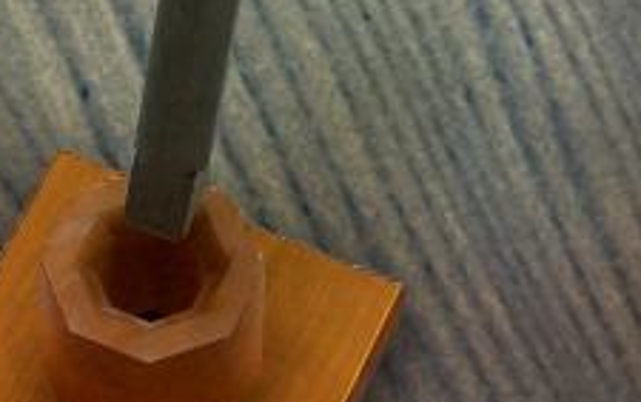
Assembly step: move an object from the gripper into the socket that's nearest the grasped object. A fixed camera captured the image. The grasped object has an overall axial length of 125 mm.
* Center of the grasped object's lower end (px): (161, 216)
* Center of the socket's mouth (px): (152, 263)
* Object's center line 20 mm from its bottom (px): (177, 124)
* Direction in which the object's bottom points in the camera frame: [-0.10, 0.58, 0.81]
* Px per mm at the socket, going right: 8.1
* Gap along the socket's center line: 9.5 mm
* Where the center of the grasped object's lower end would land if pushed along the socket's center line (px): (161, 254)

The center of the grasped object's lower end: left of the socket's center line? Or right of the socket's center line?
Right

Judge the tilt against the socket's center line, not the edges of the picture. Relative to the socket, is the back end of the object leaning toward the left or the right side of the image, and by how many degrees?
Toward the right side, 5 degrees

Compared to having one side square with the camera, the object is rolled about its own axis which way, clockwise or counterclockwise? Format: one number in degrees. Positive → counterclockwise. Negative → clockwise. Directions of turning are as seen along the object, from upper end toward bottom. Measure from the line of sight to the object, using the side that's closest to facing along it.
-11

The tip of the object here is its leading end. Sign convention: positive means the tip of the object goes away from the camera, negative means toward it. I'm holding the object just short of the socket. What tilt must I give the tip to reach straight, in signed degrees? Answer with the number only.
5

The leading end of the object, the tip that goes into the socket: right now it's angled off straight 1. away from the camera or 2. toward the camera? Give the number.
2
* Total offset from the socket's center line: 1.7 mm
